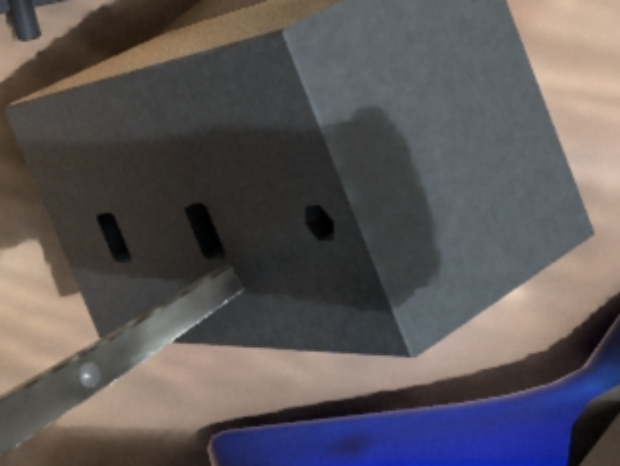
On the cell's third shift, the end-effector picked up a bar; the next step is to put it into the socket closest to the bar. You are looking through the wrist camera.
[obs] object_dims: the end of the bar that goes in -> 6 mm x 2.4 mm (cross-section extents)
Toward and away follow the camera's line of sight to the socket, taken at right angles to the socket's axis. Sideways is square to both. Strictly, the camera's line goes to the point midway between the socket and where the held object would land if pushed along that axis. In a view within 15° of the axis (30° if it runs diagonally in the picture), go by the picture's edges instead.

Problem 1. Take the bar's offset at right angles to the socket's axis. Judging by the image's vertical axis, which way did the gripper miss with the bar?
Down
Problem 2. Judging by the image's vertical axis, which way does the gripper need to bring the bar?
Up
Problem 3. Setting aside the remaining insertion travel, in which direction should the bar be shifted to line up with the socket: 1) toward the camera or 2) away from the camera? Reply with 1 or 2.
2
